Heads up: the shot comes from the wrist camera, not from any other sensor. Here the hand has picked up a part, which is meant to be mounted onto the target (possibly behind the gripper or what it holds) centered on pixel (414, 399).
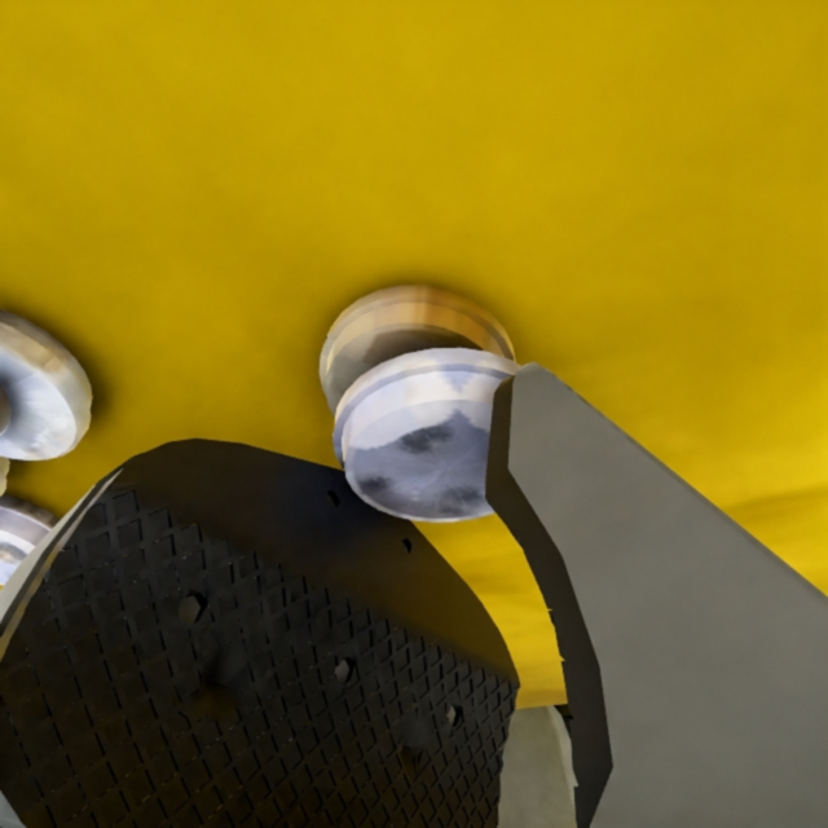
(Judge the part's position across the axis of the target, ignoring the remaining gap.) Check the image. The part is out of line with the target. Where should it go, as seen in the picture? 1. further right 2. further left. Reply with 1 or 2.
2
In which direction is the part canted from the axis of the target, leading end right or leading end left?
Left
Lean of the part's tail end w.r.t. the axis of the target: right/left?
Right
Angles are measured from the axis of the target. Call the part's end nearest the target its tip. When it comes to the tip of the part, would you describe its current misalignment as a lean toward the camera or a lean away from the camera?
Toward
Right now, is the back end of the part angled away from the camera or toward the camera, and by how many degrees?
Away from the camera, 5 degrees
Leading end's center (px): (443,425)
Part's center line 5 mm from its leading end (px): (445,458)
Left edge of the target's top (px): (323,391)
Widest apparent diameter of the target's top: 184 px
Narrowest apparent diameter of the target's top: 137 px
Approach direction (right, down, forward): [0.08, -0.68, 0.73]
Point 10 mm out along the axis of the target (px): (407,457)
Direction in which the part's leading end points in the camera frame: [-0.02, -0.75, 0.67]
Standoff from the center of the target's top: 4.6 mm
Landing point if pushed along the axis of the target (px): (444,400)
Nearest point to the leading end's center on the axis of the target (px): (411,425)
